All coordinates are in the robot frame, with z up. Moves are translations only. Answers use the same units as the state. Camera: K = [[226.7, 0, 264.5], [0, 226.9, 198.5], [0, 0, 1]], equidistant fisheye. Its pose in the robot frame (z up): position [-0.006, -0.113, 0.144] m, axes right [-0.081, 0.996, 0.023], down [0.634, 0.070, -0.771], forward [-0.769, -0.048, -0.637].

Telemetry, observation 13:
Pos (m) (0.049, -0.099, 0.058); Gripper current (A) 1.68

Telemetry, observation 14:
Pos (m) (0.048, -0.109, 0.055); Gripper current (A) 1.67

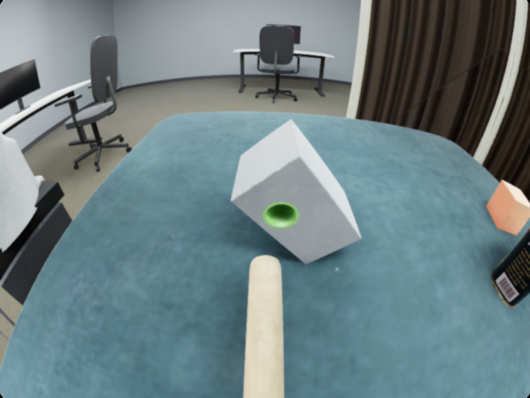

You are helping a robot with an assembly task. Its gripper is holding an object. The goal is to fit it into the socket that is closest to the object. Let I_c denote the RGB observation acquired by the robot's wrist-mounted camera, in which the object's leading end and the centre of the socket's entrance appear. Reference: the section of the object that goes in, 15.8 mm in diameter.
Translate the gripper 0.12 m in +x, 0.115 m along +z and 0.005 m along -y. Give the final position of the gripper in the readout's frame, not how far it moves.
(0.168, -0.114, 0.170)
